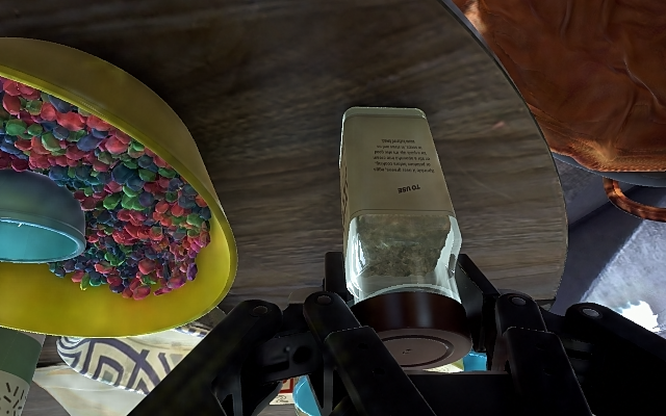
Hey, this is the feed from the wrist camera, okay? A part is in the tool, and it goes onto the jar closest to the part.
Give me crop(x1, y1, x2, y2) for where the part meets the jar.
crop(250, 196, 470, 416)
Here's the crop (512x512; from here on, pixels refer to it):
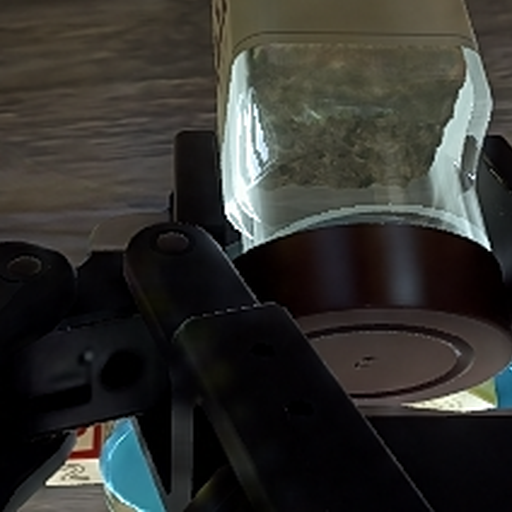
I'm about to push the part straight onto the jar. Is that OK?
Not yet. Swing the part's tail end 2.0 degrees right and 3.9 degrees to the near side, pivoting on its leading end. Move the part 2.1 mm right. Then push it straight on.
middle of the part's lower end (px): [356, 286]
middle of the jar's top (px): [366, 270]
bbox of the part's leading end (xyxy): [215, 221, 501, 337]
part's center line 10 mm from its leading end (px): [363, 349]
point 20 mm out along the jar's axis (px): [387, 396]
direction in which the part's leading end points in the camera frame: [0.00, -0.78, 0.62]
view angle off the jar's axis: 62.2 degrees
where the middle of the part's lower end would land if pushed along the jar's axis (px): [354, 274]
